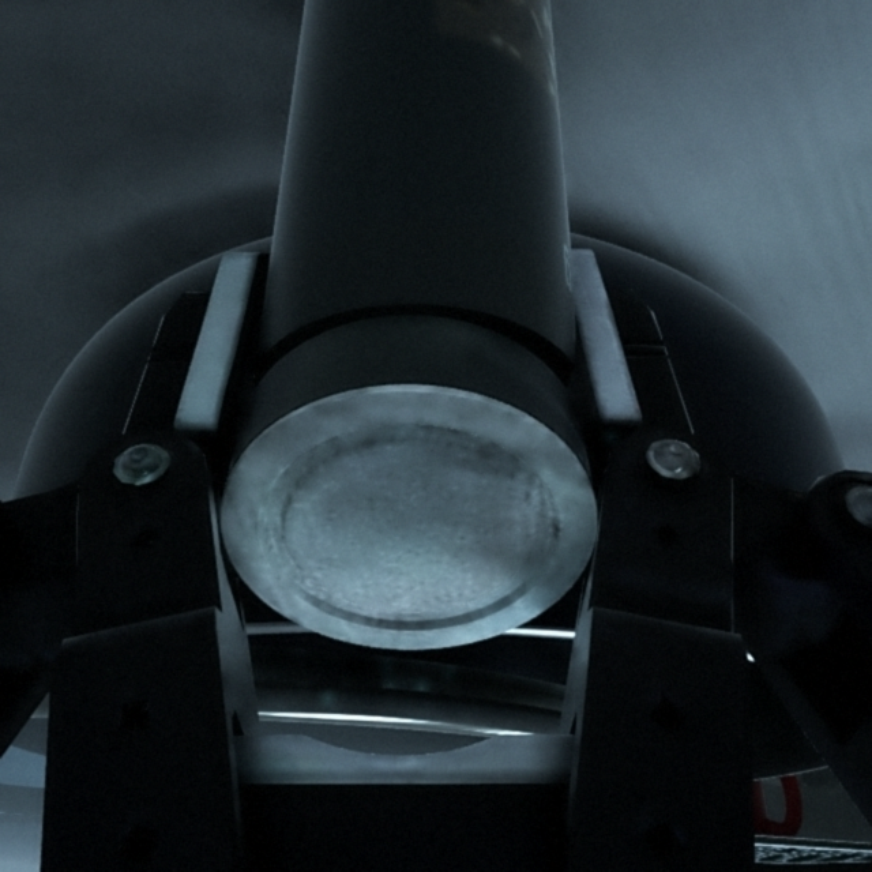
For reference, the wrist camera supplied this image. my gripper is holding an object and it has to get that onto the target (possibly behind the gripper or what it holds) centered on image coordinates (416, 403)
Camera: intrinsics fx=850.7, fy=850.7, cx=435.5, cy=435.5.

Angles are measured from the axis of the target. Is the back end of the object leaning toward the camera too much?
Yes
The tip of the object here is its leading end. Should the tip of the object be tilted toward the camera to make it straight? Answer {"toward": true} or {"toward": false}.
{"toward": true}
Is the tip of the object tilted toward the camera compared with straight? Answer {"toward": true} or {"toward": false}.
{"toward": false}
